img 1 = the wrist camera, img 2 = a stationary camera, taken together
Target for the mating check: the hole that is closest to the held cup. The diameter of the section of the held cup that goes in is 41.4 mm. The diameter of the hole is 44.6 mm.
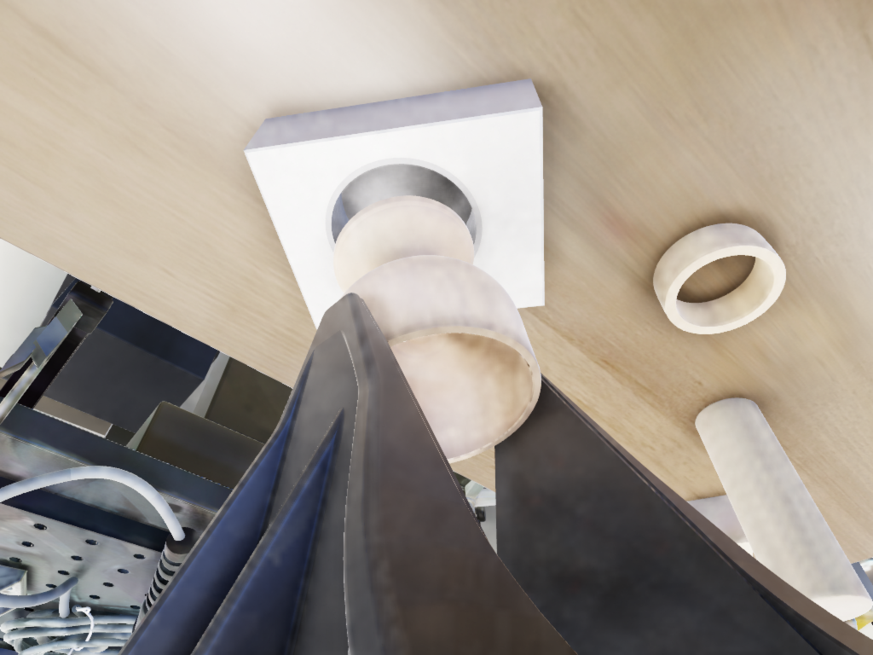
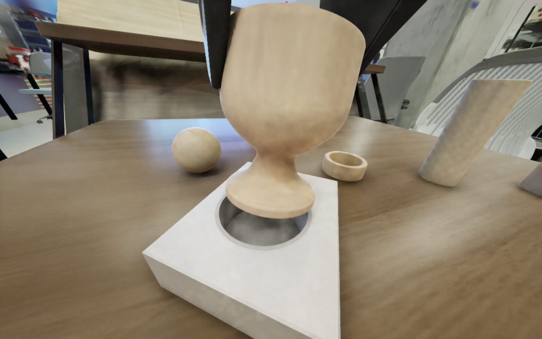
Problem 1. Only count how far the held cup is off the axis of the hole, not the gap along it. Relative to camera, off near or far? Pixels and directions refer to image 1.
Far

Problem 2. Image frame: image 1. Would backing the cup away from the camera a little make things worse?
Yes

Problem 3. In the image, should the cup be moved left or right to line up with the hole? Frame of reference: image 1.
Left

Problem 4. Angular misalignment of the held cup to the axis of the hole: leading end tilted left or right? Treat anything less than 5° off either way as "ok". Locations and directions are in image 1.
left

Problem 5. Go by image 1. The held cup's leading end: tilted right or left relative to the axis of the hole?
left
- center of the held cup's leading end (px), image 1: (404, 258)
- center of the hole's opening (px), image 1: (403, 232)
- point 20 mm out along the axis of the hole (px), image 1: (399, 270)
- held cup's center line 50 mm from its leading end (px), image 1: (432, 382)
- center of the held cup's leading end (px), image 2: (270, 191)
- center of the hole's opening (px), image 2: (264, 206)
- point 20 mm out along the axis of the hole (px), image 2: (265, 172)
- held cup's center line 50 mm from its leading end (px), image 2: (288, 70)
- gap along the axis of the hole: 10.2 mm
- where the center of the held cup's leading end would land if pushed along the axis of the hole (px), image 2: (269, 207)
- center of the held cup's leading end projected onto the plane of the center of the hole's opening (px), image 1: (405, 239)
